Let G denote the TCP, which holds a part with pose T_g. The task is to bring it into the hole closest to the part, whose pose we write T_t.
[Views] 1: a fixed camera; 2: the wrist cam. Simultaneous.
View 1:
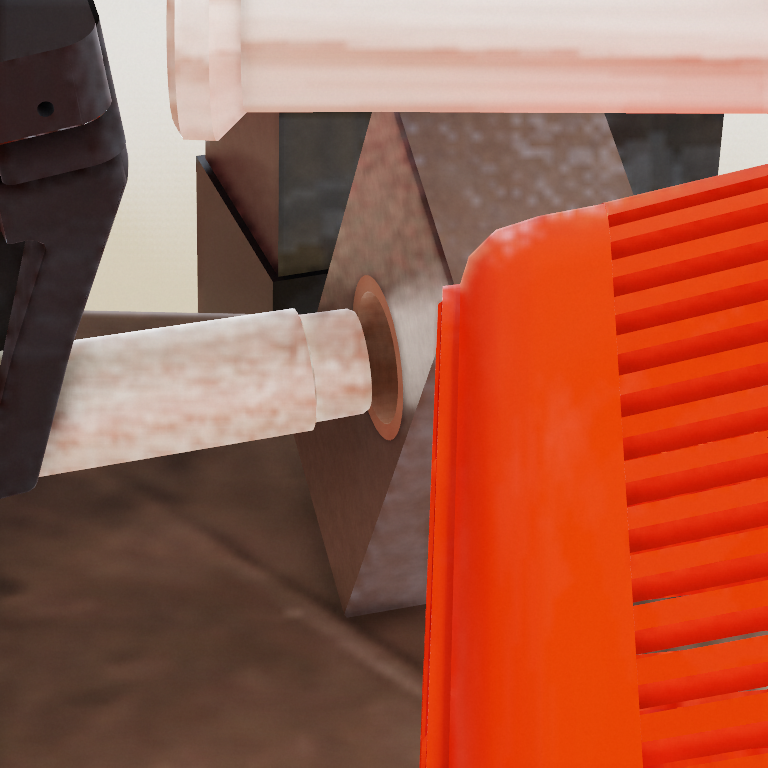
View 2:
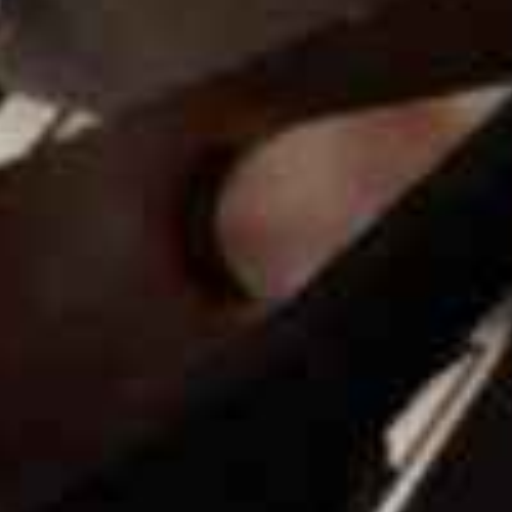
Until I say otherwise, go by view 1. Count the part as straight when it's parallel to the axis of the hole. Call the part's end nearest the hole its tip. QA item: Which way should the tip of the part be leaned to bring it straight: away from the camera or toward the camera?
The tip should be leaned 5° away from the camera.
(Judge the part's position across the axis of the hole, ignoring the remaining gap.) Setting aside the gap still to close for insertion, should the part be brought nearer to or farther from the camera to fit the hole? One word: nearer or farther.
nearer
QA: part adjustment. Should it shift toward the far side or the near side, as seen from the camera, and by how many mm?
Near side, 1.8 mm
